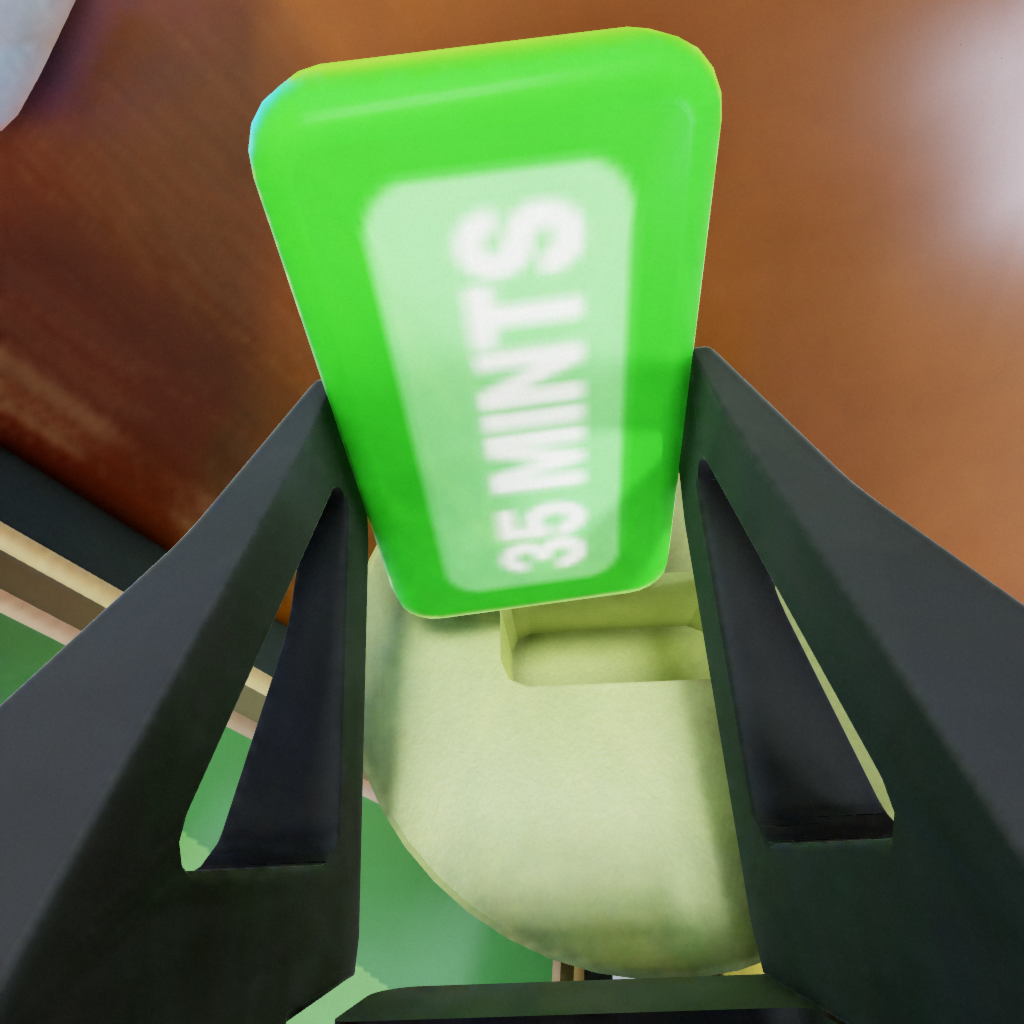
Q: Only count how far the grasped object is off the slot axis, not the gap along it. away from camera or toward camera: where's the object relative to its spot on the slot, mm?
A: away from camera, 4 mm
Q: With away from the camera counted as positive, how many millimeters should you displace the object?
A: -4 mm
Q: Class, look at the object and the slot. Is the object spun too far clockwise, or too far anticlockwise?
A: anticlockwise
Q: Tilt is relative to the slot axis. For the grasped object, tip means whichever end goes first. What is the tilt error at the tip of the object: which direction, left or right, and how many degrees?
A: Right, 4°
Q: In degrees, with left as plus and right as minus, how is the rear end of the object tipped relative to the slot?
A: +4°
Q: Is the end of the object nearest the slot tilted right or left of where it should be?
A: right
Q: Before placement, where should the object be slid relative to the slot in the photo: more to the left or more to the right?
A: It should be slid more to the right.
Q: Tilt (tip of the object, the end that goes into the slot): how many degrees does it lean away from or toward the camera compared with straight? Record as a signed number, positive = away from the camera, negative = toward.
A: -19°
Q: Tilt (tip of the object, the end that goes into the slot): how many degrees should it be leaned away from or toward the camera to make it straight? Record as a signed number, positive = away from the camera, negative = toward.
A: 19°
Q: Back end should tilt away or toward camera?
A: toward
